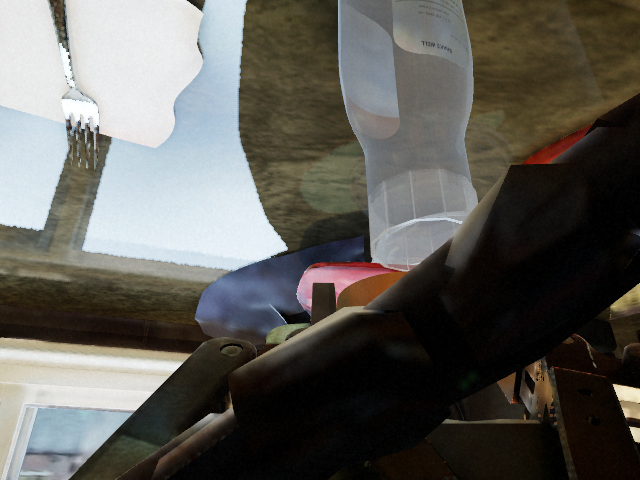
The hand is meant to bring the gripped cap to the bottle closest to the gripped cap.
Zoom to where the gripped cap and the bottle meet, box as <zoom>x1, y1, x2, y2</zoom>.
<zoom>240, 90, 540, 390</zoom>
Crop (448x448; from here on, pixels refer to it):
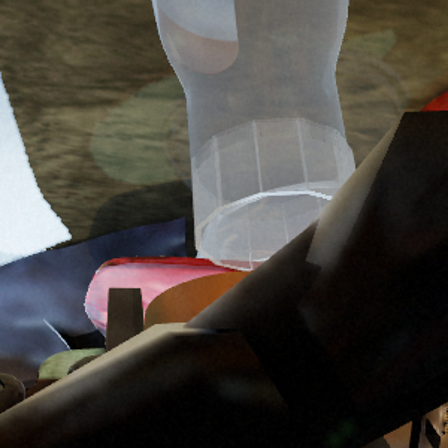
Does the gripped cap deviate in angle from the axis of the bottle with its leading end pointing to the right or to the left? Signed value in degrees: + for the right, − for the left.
0.2
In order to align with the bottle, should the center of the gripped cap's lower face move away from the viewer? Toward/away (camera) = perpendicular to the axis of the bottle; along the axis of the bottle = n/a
yes
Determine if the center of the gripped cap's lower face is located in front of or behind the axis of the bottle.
in front
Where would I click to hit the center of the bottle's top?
(278, 234)
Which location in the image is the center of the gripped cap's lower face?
(244, 314)
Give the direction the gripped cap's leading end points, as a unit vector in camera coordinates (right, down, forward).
[0.01, -0.87, 0.50]
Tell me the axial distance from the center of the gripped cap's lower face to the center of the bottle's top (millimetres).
22.1 mm
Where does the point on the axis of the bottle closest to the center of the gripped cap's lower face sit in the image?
(288, 319)
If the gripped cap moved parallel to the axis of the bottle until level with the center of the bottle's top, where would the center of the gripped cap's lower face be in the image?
(237, 228)
